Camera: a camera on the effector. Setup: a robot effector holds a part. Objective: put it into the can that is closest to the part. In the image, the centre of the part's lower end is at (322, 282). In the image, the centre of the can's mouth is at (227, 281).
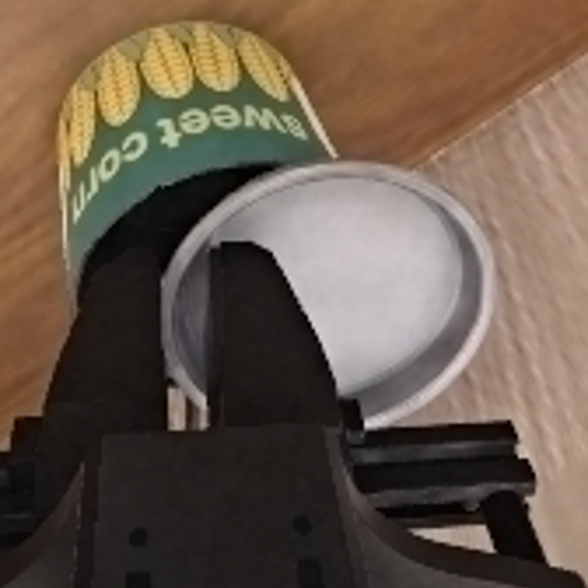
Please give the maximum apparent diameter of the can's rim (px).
298
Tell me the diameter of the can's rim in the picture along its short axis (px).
206
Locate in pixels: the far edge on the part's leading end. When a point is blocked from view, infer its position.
(354, 387)
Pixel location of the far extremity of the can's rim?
(262, 370)
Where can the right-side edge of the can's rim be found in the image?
(365, 227)
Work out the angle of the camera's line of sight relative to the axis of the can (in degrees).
48
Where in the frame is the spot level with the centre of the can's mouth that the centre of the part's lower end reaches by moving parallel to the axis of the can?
(308, 250)
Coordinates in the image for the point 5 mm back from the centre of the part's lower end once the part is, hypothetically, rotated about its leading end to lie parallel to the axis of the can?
(330, 302)
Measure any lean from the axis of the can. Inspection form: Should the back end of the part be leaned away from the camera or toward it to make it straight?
The back end should be leaned 9° away from the camera.
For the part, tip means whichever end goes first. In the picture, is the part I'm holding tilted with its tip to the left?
No
